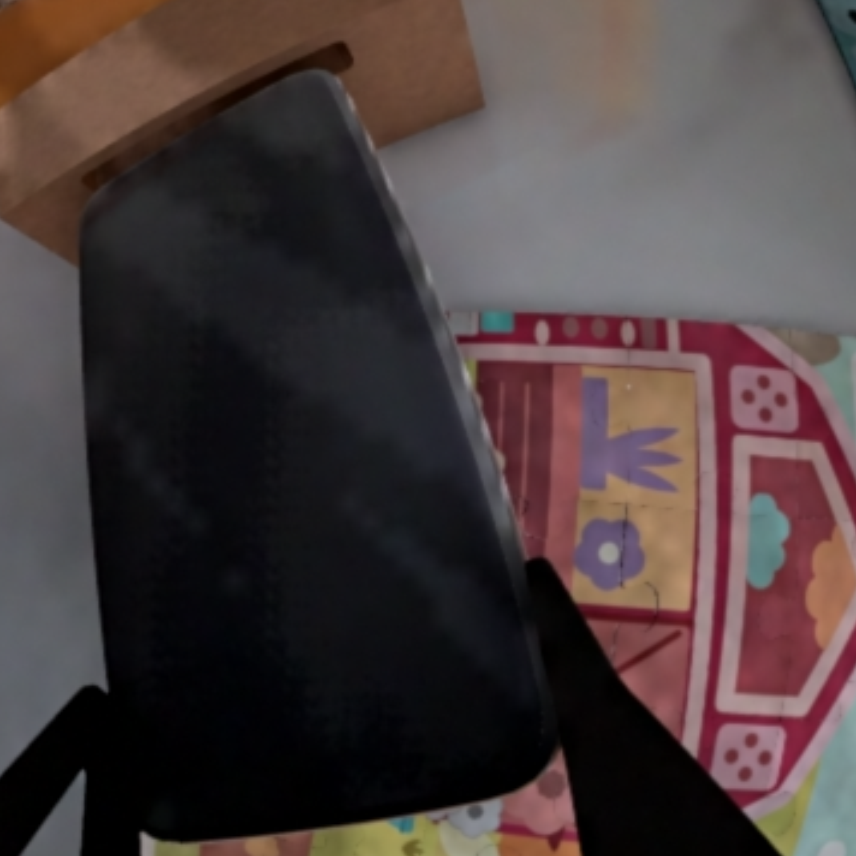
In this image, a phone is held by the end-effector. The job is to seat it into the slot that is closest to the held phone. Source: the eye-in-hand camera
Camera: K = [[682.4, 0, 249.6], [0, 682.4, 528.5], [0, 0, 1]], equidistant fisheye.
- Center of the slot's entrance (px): [212, 117]
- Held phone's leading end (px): [201, 138]
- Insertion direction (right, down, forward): [-0.26, -0.94, 0.21]
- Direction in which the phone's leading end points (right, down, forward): [-0.16, -0.92, 0.35]
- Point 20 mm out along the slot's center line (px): [229, 165]
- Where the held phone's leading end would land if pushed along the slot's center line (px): [199, 131]
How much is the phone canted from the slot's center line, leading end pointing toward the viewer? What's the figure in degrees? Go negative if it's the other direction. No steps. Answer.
-9
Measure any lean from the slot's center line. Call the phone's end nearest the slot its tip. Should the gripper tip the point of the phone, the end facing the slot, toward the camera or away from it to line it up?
Toward the camera
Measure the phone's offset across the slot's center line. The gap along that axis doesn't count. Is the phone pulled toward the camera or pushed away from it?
pushed
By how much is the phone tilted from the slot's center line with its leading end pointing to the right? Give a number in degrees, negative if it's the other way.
4
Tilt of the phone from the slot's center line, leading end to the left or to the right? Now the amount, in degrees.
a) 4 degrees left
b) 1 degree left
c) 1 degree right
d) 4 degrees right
d
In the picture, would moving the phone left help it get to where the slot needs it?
No
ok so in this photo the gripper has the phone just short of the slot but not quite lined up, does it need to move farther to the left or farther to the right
farther to the right
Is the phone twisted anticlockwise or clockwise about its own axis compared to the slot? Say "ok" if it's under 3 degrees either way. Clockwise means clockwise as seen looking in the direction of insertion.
Anticlockwise
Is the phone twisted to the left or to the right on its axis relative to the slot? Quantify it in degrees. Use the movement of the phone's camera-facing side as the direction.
Left, 4 degrees
